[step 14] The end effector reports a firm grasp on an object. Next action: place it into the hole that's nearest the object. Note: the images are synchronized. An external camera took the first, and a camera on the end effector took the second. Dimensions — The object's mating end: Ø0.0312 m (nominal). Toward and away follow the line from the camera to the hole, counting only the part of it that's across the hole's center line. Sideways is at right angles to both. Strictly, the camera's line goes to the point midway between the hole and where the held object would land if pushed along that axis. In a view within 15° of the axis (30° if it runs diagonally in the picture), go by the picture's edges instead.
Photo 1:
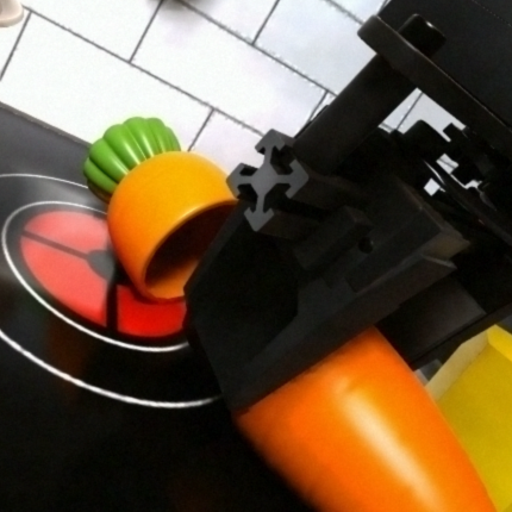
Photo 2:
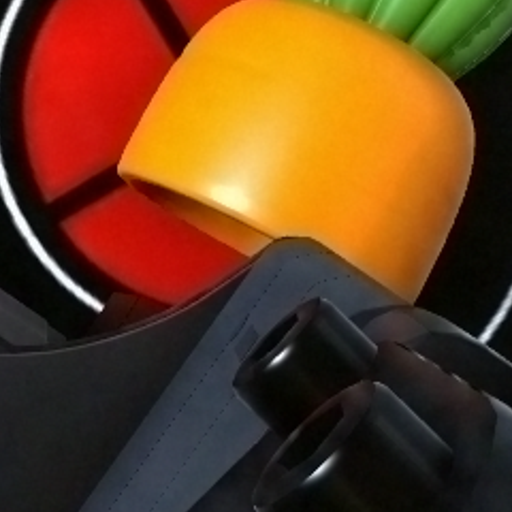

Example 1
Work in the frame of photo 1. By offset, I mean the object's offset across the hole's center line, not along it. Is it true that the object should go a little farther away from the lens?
No
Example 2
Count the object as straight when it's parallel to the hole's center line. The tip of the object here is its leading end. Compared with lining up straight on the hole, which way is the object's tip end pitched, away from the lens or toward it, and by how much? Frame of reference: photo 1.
Away from the lens, 10.2°
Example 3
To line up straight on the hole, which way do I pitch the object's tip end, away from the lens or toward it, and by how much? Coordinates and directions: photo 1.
Toward the lens, 10.2°
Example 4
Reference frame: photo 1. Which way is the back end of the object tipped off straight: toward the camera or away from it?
The back end is tipped toward the camera.
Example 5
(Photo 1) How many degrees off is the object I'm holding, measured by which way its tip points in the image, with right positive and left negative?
-4.0°
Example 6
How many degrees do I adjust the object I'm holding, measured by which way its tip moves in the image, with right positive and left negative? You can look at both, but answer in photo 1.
4.0°
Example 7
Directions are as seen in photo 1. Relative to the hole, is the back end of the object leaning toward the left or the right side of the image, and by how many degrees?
Toward the right side, 4.0 degrees
